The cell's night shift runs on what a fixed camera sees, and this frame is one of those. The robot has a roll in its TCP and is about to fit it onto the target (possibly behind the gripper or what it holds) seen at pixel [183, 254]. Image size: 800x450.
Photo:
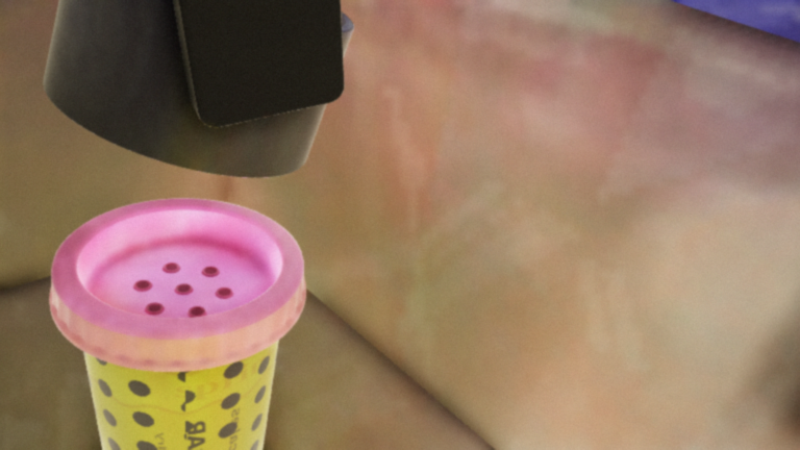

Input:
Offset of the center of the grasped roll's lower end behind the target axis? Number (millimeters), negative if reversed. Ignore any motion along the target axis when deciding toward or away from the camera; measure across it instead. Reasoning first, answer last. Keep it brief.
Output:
Bottom at [183, 117], target at [183, 254]
Gap along the axis ≈ 33.0 mm
Pushed straight on, it lands at [185, 269]
Its miss has a component of 14.8 px toward the viewer
Scale that way ≈ 2.77 px/mm
Offset = 14.8 / 2.77 = 5.3 mm
So: -5.3
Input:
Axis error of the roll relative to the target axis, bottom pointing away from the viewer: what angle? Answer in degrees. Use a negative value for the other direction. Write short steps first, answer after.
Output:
Bottom at [183, 117]
10 mm back along its center line: [198, 64]
If it were straight, that would be at [182, 63]
The difference has a component of 1.0 px away from the viewer
At about 2.0 px/mm, that's 1.0 / 2.0 = 0.5 mm
Its upper end leans asin(0.5 / 10) = 3° that way, so its bottom points toward the viewer
So: -3
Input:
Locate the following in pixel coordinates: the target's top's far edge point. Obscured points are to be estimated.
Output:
[182, 195]
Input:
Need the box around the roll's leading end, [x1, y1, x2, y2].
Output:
[42, 63, 306, 180]
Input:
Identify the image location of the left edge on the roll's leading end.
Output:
[43, 79]
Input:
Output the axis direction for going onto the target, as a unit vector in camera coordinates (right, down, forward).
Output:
[-0.14, 0.85, 0.50]
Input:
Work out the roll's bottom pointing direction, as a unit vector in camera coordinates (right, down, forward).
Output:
[-0.37, 0.85, 0.37]
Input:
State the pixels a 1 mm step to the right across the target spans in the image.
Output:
5.0
